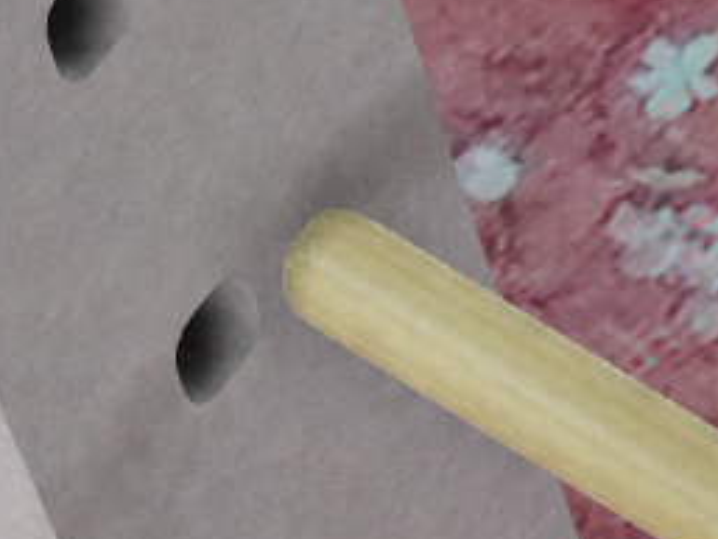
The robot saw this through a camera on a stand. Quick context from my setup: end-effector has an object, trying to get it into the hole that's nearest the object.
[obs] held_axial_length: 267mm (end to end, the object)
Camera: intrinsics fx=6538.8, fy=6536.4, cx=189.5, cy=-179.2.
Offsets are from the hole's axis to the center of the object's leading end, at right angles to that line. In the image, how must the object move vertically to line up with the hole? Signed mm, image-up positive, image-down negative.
-7.3 mm
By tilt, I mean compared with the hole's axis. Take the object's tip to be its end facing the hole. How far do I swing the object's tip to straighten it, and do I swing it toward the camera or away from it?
13.8°, away from the camera
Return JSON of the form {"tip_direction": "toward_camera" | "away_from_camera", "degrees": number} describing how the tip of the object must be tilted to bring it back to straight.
{"tip_direction": "away_from_camera", "degrees": 13.8}
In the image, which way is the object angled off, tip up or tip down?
Tip up
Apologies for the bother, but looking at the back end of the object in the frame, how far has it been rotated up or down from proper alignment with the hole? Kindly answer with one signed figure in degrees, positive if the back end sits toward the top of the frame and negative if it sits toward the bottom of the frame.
-7.2°
